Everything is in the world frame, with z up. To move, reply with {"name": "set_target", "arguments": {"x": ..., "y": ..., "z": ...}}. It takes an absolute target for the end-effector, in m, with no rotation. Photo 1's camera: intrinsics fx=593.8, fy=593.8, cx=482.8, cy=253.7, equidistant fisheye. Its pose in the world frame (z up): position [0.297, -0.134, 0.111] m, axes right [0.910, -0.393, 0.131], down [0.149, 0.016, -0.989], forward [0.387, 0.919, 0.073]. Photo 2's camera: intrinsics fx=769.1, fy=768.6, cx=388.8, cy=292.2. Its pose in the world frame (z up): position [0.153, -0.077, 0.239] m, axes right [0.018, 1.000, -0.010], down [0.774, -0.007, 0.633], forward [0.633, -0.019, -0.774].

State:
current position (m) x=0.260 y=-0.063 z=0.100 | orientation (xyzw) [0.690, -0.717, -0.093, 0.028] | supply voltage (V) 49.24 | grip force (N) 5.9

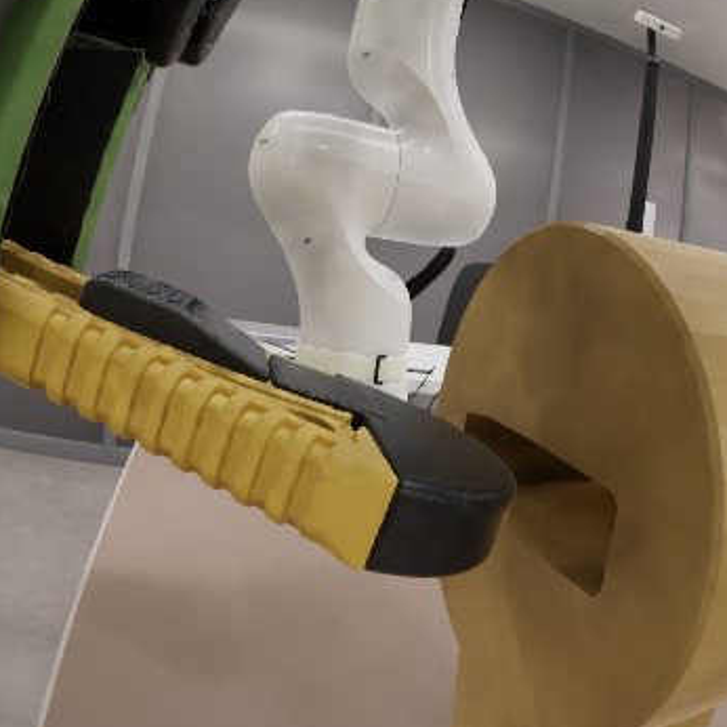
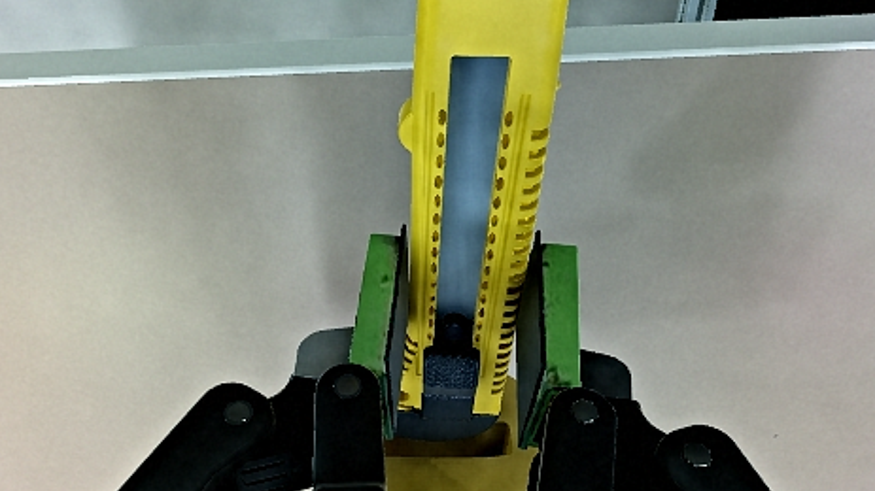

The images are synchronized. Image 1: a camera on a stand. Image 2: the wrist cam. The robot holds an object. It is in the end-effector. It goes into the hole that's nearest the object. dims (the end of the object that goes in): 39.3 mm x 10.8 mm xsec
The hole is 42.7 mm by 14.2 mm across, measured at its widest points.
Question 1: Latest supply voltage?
49.24 V
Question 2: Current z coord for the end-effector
0.100 m
